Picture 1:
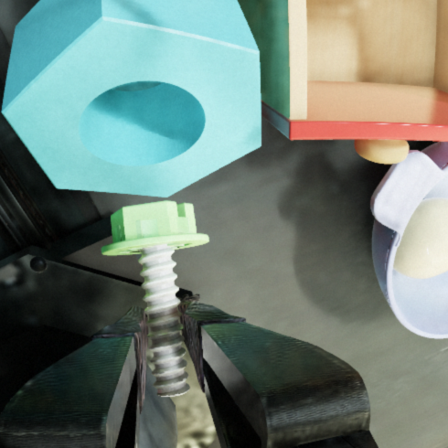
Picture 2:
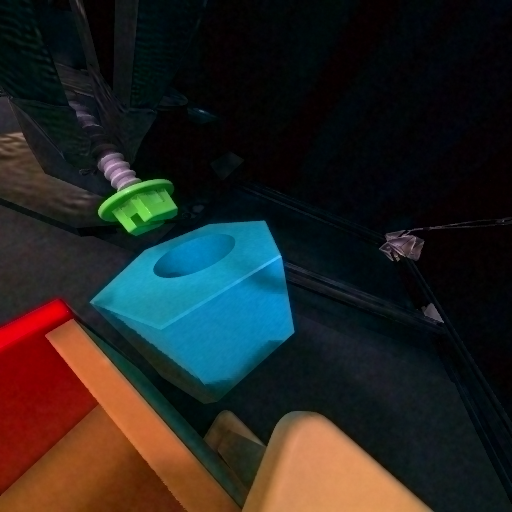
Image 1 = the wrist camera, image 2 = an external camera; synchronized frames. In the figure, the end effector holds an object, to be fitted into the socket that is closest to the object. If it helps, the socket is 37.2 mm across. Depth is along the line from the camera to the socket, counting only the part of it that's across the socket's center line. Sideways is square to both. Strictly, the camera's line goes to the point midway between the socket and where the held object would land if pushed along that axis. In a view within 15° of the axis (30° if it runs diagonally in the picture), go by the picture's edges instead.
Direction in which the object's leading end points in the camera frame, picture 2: [0.51, 0.83, 0.24]
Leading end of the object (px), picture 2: [156, 222]
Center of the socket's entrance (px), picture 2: [196, 251]
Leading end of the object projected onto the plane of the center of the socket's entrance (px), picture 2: [169, 247]
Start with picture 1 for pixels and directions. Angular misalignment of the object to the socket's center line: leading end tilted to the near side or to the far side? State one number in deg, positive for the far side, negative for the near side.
-22
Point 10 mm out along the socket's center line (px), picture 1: [145, 153]
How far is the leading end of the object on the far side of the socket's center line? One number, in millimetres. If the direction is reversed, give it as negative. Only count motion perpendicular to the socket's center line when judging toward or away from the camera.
23.6
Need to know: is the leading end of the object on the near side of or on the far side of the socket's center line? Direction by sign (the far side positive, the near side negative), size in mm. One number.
23.6
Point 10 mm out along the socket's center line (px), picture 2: [186, 231]
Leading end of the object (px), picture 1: [150, 208]
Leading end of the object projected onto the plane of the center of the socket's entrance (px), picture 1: [146, 174]
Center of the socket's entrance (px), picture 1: [142, 127]
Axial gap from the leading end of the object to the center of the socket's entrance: 13.9 mm
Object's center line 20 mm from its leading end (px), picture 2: [128, 185]
